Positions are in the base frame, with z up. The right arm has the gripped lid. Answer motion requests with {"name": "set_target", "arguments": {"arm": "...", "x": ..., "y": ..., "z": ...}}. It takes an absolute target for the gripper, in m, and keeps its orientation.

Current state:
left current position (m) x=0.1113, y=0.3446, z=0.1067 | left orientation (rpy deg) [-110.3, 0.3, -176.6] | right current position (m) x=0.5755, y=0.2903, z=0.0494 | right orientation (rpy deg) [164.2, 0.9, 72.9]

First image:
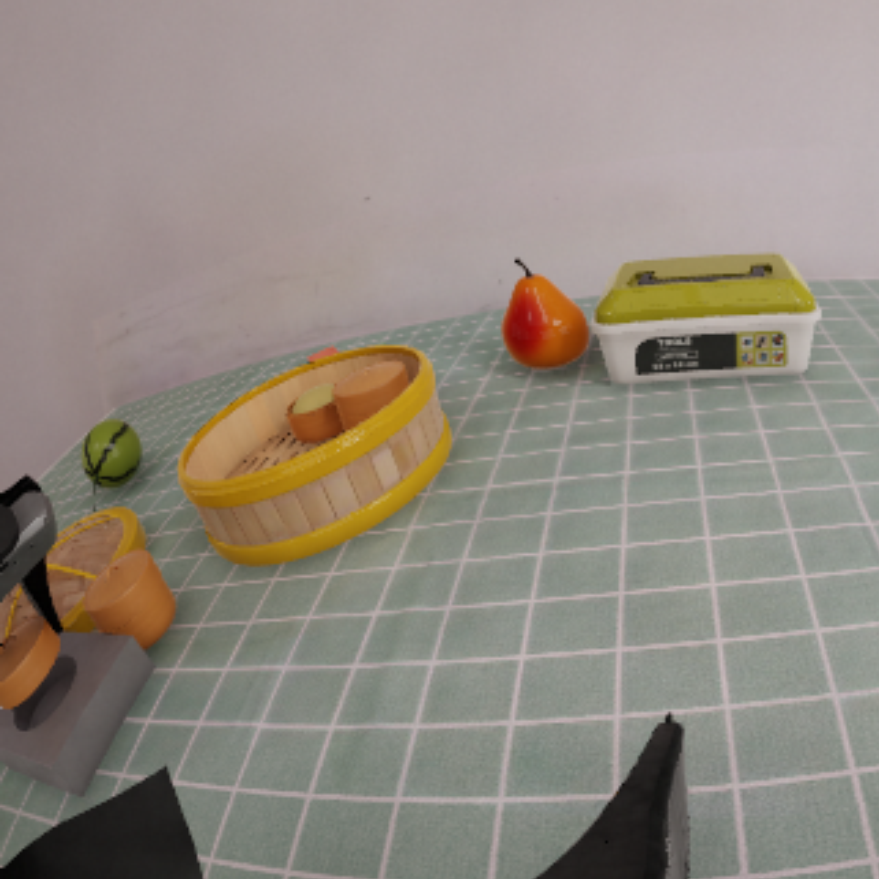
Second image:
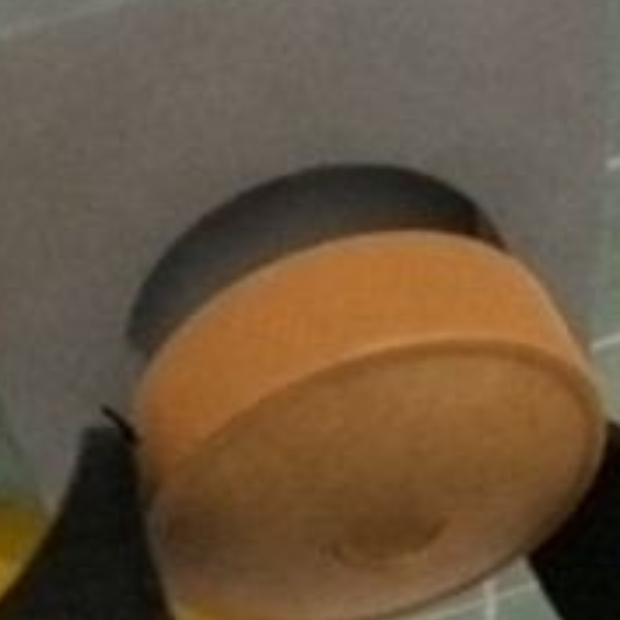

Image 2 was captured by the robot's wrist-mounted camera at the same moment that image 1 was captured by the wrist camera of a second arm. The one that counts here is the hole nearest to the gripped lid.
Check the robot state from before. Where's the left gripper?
x=0.1113, y=0.3446, z=0.1067

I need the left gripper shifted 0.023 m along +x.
{"name": "set_target", "arguments": {"arm": "left", "x": 0.1343, "y": 0.3446, "z": 0.1067}}
